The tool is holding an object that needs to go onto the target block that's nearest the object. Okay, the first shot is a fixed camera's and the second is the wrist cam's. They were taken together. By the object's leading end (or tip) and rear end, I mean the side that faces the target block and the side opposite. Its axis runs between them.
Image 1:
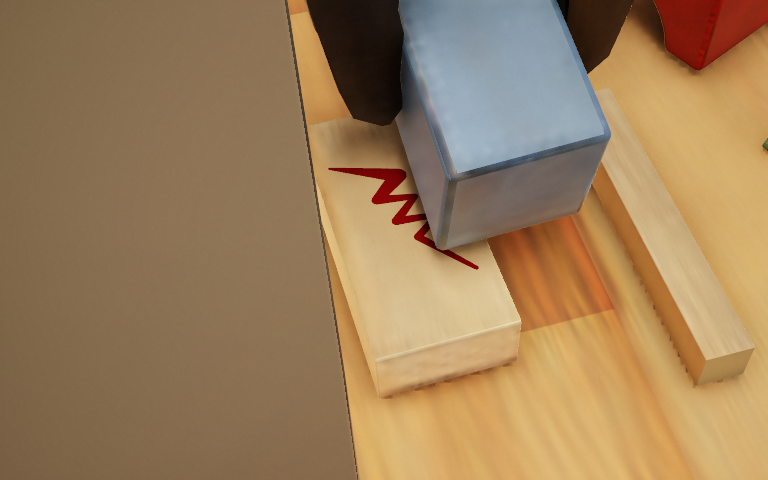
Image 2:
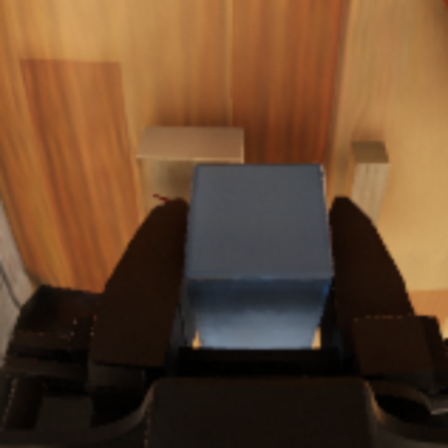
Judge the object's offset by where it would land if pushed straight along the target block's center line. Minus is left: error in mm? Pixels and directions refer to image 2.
17 mm

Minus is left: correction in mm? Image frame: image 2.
-17 mm

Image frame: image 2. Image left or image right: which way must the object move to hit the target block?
Image left

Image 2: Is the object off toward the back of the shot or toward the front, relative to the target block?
Toward the front

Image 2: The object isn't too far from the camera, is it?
No, it isn't.

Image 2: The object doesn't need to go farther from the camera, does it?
Yes, it does.

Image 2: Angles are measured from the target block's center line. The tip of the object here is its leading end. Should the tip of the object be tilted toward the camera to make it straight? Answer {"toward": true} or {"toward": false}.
{"toward": false}

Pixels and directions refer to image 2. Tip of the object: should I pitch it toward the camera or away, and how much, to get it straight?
Away, 14°

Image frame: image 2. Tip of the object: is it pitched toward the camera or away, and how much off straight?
Toward, 14°
